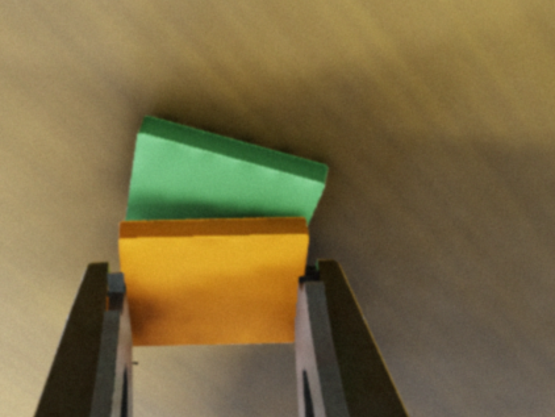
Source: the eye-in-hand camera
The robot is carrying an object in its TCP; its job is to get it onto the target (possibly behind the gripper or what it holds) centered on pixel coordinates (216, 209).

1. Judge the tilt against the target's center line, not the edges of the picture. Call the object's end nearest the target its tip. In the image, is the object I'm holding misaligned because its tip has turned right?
No
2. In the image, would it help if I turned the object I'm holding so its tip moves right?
Yes
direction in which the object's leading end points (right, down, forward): [-0.02, -0.70, 0.72]
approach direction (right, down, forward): [0.25, -0.77, 0.59]
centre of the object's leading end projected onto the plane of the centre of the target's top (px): (220,241)
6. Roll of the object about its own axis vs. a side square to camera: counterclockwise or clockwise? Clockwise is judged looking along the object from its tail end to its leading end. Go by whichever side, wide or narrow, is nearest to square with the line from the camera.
clockwise
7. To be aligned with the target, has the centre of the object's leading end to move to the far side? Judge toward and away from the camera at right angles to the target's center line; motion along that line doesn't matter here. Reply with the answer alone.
no
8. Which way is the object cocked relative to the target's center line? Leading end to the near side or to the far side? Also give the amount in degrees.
10° to the far side
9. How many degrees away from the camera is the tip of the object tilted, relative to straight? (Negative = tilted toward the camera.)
10°
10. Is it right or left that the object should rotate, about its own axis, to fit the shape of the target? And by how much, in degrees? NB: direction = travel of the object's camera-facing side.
8° right
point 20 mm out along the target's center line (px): (180,341)
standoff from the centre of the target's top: 6 mm
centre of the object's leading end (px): (211,275)
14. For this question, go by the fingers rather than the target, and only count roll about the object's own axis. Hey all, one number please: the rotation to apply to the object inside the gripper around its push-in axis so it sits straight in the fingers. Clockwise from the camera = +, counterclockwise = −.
-2°
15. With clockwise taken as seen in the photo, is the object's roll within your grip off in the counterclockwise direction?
No
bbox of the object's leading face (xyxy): [118, 215, 306, 328]
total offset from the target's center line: 8 mm
